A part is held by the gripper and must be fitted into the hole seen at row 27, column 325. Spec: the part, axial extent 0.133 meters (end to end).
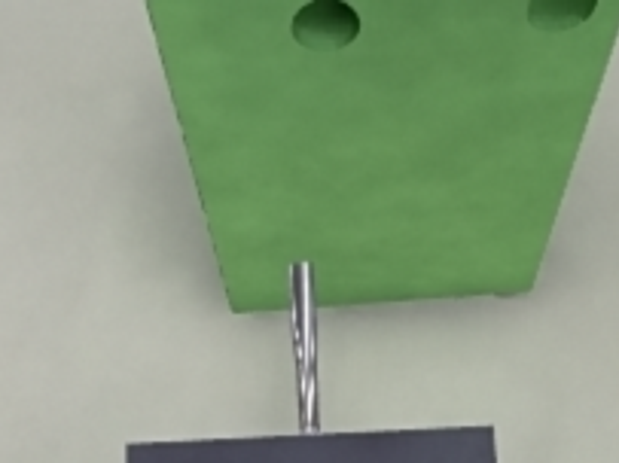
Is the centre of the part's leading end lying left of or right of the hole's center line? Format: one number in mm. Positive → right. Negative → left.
-5.3
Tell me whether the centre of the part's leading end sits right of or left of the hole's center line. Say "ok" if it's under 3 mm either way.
left
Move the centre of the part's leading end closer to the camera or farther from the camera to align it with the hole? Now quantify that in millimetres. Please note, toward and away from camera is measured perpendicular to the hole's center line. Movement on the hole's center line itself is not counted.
13.1 mm closer
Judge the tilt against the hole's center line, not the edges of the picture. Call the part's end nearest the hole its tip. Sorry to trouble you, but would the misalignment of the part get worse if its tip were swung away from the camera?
No
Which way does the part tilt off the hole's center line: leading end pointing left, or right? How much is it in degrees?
0.6° right
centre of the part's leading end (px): (300,263)
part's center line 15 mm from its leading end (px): (306,376)
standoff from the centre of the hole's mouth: 23.3 mm
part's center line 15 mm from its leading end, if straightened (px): (306,365)
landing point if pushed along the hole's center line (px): (291,107)
